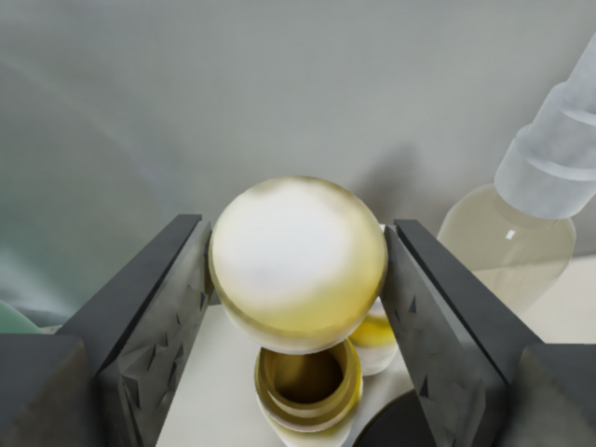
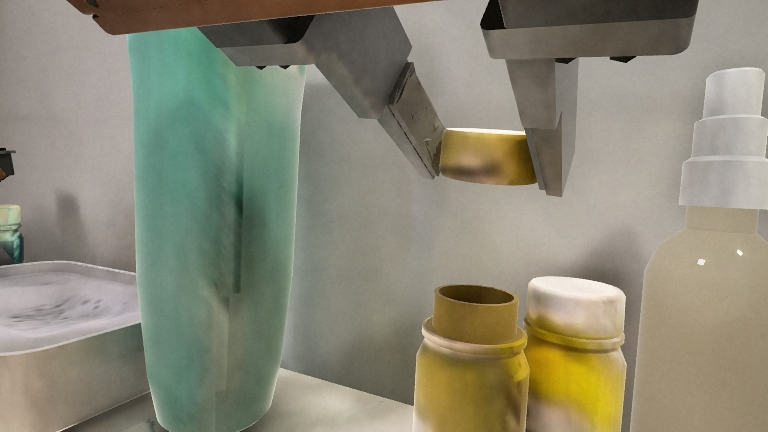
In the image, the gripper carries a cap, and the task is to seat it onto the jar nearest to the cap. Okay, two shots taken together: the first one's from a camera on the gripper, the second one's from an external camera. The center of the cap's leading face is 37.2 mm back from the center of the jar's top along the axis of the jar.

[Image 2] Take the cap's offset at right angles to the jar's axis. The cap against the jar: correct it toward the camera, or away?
toward the camera
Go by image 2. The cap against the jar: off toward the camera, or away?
away
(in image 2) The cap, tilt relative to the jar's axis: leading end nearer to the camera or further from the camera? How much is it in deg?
10.2° further
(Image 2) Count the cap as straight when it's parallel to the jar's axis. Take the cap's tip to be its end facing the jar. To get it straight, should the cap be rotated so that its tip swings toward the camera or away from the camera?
Toward the camera
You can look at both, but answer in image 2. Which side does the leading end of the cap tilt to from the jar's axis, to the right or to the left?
left
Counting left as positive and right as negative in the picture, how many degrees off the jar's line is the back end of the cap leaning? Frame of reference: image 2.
-2.4°
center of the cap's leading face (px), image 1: (296, 274)
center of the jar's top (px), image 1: (305, 358)
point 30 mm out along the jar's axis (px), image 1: (298, 313)
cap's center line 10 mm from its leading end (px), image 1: (298, 254)
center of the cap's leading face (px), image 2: (488, 176)
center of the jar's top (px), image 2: (475, 293)
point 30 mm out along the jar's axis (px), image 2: (481, 199)
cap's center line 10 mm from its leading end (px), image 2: (491, 145)
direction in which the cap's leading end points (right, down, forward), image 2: [-0.04, 0.97, 0.25]
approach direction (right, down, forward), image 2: [-0.05, 1.00, 0.07]
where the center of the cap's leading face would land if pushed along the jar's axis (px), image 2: (481, 290)
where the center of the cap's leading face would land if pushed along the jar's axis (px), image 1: (305, 339)
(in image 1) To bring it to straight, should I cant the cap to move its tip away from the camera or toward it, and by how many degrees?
Tip toward the camera, 9.5°
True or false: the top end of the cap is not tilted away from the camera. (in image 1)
True
